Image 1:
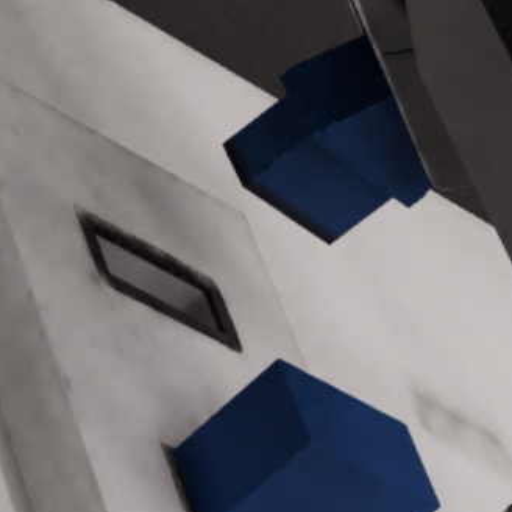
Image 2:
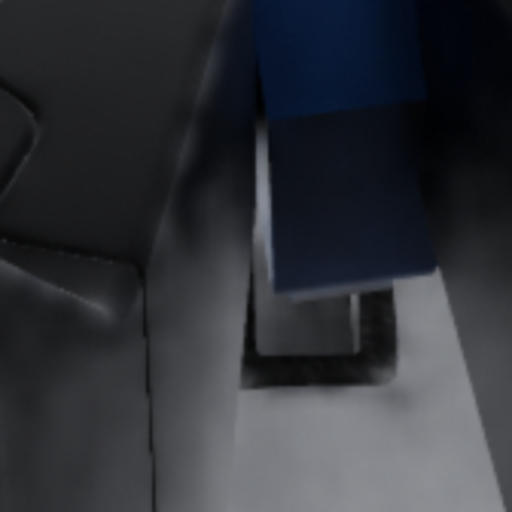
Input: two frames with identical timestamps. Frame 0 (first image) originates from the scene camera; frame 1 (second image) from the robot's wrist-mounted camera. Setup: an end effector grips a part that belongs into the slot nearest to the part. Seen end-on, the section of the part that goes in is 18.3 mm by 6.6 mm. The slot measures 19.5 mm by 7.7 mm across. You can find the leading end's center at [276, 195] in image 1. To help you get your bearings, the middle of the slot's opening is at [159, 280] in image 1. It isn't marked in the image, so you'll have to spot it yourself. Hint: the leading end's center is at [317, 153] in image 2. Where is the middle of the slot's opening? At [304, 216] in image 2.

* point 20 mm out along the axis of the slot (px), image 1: [283, 169]
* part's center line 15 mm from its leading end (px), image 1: [380, 115]
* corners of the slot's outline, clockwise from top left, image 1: [92, 225], [208, 287], [226, 334], [109, 273]
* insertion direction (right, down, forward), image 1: [-0.68, 0.63, 0.37]
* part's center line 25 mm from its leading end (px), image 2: [337, 28]
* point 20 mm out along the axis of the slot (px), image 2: [319, 180]
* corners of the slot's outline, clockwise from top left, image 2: [248, 84], [351, 82], [362, 355], [255, 356]
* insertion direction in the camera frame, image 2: [0.01, 0.31, 0.95]
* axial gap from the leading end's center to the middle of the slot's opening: 0.0168 m
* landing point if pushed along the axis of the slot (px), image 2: [305, 187]
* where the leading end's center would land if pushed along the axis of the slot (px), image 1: [172, 288]
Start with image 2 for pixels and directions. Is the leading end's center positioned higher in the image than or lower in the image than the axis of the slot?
higher
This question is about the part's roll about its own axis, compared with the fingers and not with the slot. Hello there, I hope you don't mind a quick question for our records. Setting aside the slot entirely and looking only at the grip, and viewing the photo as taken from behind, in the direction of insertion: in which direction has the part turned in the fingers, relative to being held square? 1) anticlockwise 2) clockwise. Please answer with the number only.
1
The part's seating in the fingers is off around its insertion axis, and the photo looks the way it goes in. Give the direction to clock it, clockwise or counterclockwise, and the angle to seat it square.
clockwise, 5.9°
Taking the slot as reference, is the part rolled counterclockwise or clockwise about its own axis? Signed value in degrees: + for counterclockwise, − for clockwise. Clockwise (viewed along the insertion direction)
6.8
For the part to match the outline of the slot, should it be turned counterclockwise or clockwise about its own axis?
clockwise
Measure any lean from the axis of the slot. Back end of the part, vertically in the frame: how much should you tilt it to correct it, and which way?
6.9°, down
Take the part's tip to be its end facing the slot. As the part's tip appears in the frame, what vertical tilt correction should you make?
Tip tilted up
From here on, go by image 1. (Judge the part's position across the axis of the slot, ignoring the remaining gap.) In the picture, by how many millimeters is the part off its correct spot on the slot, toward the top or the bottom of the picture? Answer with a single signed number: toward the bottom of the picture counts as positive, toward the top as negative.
+1.6 mm
